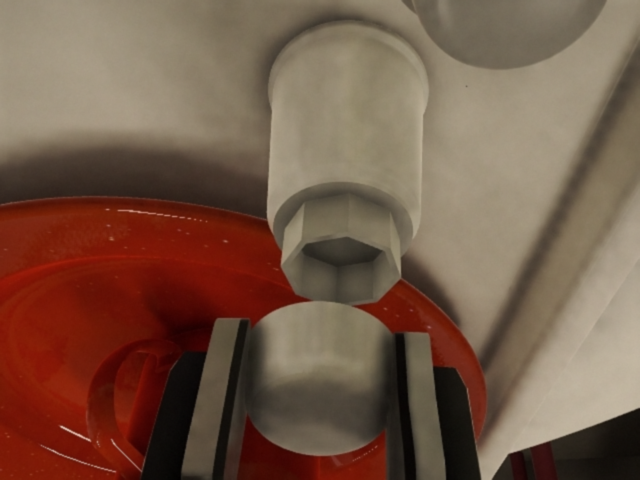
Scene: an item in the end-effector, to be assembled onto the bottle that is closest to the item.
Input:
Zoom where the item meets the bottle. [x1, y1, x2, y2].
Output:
[170, 180, 470, 480]
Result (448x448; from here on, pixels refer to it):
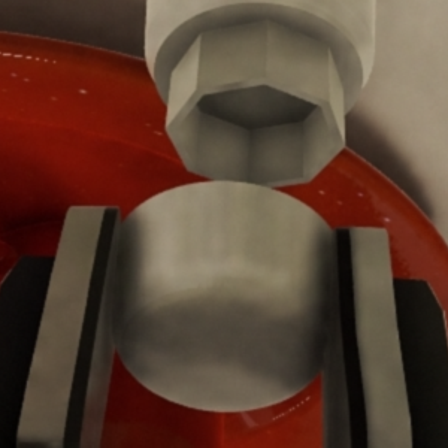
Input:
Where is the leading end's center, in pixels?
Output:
(226, 263)
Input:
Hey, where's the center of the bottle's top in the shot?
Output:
(255, 138)
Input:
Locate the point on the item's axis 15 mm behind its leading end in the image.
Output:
(221, 352)
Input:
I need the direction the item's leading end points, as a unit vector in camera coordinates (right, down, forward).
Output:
[0.04, -0.63, 0.77]
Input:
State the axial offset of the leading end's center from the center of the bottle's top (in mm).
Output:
17.8 mm
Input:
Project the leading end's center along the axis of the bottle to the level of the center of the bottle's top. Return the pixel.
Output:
(232, 163)
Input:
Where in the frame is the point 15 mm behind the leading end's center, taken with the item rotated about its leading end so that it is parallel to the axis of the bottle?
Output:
(220, 361)
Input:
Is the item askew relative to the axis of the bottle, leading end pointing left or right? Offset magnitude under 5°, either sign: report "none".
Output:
none
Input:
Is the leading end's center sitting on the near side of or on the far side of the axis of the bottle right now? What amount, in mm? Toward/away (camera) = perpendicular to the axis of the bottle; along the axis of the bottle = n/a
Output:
Far side, 6.3 mm
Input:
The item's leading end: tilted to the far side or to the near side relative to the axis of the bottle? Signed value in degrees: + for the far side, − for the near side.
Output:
9
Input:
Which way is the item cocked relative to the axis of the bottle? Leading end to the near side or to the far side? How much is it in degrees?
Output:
Far side, 9°
